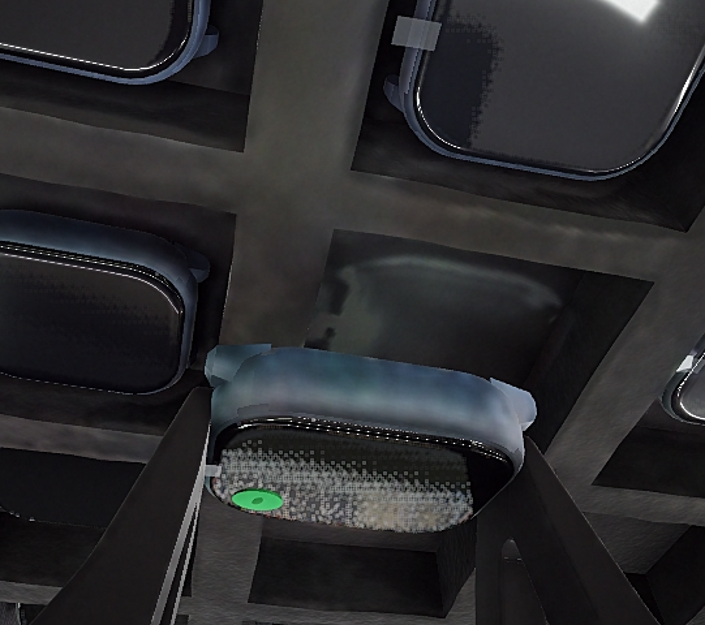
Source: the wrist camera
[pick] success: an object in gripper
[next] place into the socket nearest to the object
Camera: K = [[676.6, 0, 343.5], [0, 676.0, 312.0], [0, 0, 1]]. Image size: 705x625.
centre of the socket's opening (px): (446, 374)
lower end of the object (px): (357, 403)
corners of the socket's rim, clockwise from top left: (332, 223), (656, 280), (527, 480), (277, 449)
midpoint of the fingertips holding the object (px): (358, 432)
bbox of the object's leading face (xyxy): [229, 329, 510, 459]
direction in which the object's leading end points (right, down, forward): [0.04, -0.80, 0.60]
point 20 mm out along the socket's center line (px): (461, 456)
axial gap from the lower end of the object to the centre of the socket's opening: 20.1 mm
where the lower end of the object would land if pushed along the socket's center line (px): (354, 321)

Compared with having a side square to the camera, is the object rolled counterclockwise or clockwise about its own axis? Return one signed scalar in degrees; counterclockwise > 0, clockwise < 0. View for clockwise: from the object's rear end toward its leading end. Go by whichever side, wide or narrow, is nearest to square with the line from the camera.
-12

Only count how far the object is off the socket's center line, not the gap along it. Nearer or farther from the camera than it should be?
nearer

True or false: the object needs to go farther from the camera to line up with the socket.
True

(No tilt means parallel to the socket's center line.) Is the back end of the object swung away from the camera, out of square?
Yes

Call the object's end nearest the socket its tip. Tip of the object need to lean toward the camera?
No

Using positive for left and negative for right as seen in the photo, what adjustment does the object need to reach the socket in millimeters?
-16.2 mm

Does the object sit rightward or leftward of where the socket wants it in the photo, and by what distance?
Leftward, 16.2 mm

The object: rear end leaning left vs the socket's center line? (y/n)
yes

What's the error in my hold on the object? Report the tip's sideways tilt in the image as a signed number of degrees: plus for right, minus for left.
5°
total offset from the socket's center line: 23.1 mm
